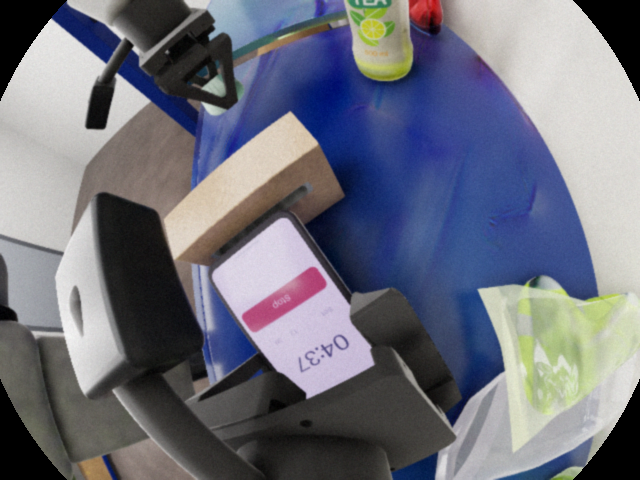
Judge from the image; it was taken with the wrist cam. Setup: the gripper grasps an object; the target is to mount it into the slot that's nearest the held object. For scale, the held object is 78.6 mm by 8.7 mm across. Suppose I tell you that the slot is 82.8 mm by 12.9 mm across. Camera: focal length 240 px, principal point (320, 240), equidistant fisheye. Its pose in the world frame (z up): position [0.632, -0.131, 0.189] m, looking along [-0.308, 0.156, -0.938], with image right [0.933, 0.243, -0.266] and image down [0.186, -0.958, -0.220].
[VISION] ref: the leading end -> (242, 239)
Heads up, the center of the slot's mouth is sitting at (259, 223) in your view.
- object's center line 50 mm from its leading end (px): (284, 301)
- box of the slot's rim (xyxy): [212, 184, 309, 256]
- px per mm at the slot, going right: 1.4
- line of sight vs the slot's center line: 60°
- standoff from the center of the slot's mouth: 6.9 mm
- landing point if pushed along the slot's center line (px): (239, 231)

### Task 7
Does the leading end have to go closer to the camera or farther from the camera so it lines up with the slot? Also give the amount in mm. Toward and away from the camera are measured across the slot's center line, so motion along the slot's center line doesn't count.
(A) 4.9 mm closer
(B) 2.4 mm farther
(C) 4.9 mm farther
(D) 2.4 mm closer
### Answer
B

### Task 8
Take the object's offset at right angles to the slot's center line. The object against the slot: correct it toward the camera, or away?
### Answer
away

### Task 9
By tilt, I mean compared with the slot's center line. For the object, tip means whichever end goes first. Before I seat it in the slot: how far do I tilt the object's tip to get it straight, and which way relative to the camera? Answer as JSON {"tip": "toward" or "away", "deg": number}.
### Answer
{"tip": "away", "deg": 14}

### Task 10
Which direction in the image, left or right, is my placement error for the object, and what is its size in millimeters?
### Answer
Left, 15.1 mm

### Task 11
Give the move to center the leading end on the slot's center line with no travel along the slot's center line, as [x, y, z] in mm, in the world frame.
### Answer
[9.2, 9.6, -7.6]

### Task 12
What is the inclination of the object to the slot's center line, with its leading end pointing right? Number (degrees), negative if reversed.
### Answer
-7

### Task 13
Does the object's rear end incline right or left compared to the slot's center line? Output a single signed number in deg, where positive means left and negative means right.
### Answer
-7

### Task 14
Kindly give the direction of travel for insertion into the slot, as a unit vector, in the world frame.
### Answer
[-0.72, 0.69, 0.00]
